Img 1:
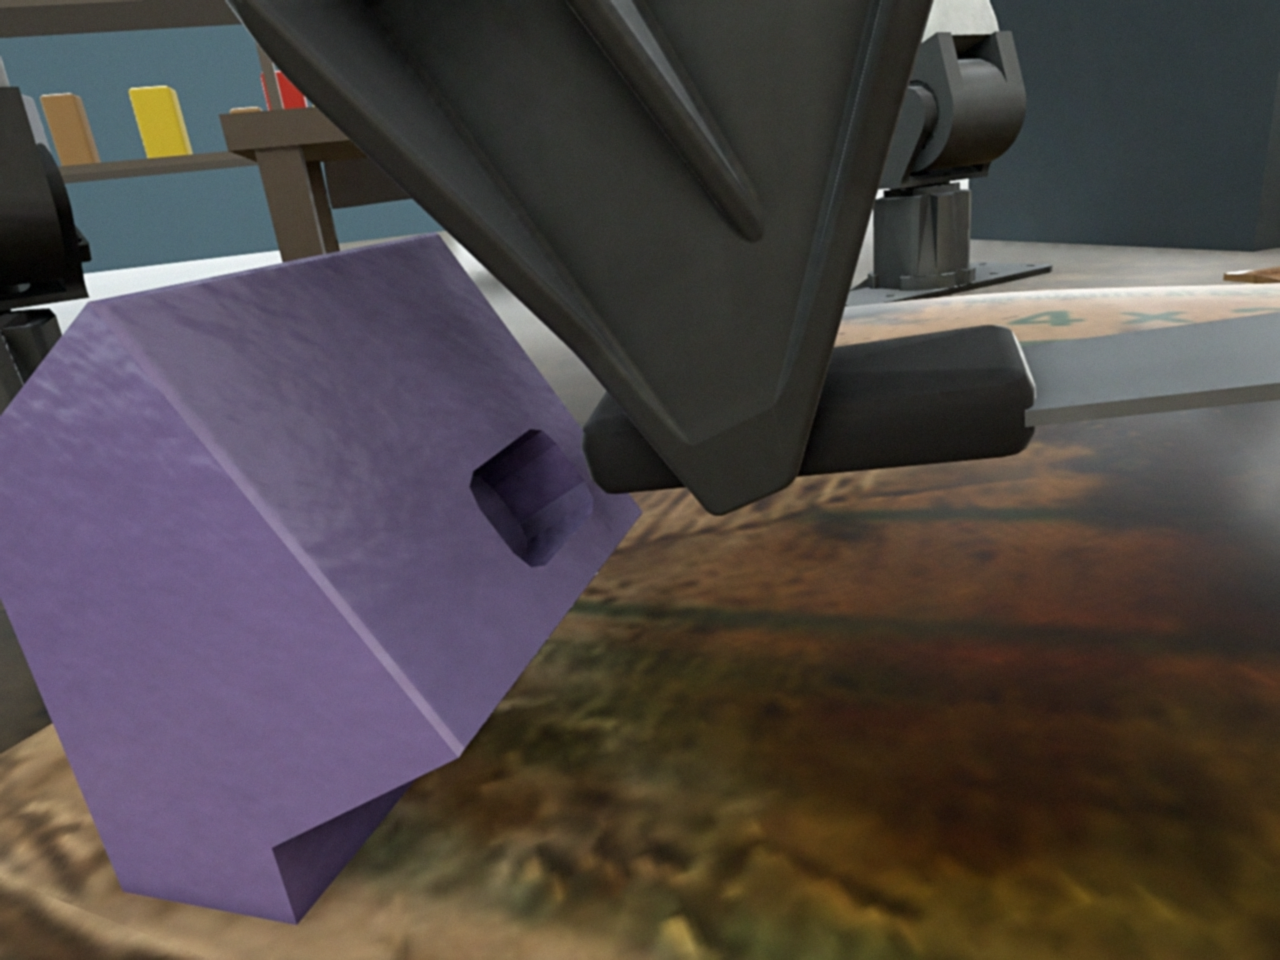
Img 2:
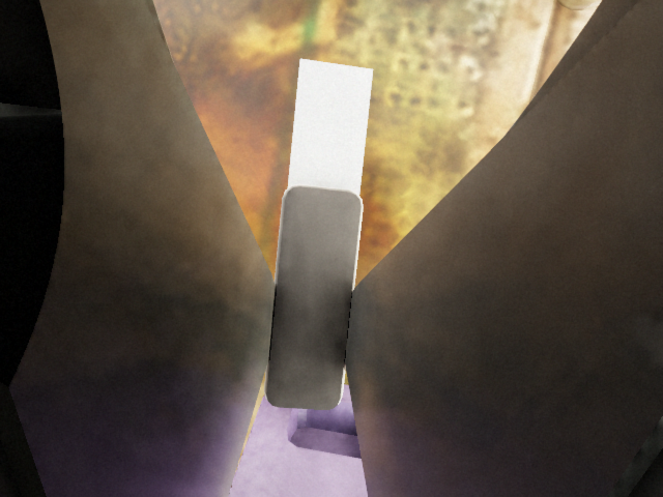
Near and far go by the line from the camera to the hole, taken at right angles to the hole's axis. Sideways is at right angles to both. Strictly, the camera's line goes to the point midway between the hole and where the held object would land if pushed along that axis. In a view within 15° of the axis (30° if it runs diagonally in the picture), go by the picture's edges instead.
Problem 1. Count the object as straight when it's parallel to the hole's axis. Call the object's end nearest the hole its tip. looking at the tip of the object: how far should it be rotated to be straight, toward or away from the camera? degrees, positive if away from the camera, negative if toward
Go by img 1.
+4°
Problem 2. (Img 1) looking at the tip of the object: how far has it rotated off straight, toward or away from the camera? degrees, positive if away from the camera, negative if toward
-4°
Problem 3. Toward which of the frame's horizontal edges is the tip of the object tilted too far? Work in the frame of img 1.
Toward the top edge
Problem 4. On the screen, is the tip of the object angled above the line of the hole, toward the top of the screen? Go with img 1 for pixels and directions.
Yes
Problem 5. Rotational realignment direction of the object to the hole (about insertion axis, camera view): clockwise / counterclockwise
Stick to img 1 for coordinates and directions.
clockwise
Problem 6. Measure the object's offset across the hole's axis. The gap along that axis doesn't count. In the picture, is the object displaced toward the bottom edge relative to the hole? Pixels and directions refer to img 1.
No
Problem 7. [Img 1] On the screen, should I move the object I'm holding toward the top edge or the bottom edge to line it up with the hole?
bottom
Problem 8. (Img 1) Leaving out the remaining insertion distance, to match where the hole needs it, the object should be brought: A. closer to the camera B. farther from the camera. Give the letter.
A
